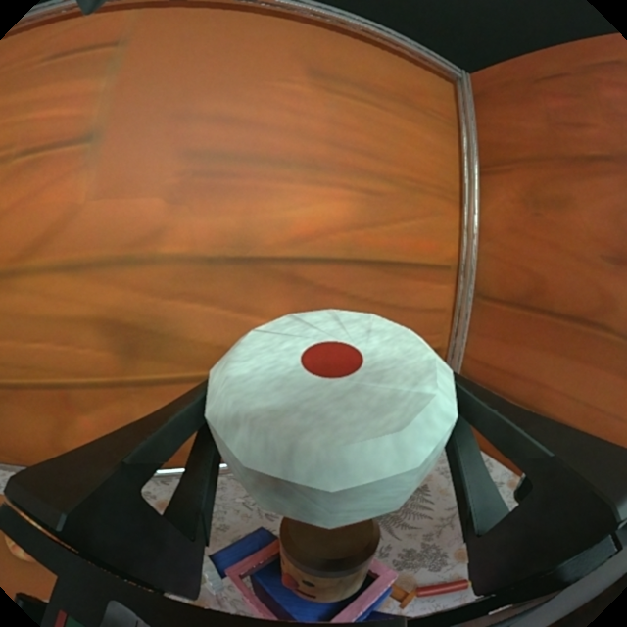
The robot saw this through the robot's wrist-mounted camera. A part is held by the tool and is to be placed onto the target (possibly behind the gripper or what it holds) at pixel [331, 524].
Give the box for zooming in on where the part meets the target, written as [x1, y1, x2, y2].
[100, 247, 480, 627]
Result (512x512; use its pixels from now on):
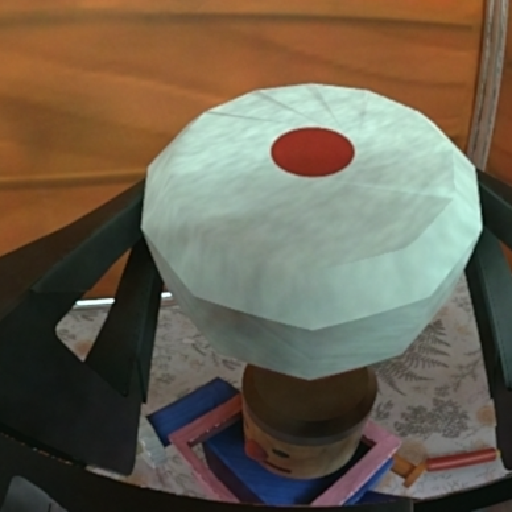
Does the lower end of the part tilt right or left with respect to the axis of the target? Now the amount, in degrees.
Right, 2°
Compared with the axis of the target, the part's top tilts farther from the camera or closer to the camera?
Closer
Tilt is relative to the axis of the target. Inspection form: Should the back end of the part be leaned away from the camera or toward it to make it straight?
The back end should be leaned 16° away from the camera.
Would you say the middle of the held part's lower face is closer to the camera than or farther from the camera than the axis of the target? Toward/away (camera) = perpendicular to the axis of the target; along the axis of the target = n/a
Farther
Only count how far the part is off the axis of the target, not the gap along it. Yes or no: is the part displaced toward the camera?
No
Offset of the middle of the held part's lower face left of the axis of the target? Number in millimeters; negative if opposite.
+4
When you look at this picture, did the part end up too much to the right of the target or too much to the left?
left
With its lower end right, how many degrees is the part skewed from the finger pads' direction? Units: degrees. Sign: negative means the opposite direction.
-1
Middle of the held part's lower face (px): (309, 299)
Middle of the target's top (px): (311, 374)
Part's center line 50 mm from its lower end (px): (312, 185)
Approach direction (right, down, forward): [-0.04, 0.98, 0.22]
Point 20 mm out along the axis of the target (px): (317, 337)
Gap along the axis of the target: 25 mm
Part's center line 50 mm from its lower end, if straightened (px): (322, 156)
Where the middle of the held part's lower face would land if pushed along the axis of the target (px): (303, 347)
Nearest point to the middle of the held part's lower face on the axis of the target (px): (318, 326)
